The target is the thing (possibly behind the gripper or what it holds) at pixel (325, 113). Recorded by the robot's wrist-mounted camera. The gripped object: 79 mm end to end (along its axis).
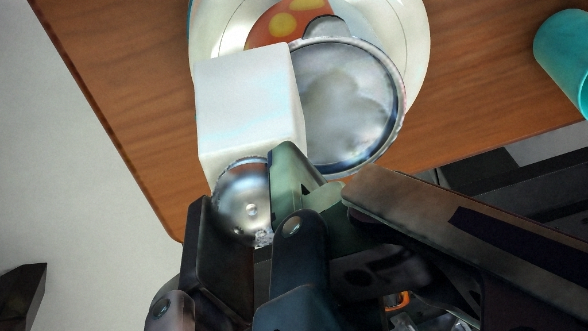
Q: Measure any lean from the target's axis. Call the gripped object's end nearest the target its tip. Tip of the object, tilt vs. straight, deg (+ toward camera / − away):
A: 2°

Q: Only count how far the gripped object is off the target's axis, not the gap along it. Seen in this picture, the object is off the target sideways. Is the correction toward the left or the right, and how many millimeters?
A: Toward the right, 27 mm

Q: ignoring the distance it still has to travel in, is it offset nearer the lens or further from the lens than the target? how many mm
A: nearer the lens, 15 mm

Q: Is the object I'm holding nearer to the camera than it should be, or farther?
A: It's nearer than it should be.

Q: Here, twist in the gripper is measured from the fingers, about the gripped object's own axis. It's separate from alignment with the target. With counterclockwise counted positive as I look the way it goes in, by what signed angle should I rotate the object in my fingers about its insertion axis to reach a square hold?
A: 24°

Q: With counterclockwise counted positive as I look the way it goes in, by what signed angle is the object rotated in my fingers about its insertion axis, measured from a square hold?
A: -24°
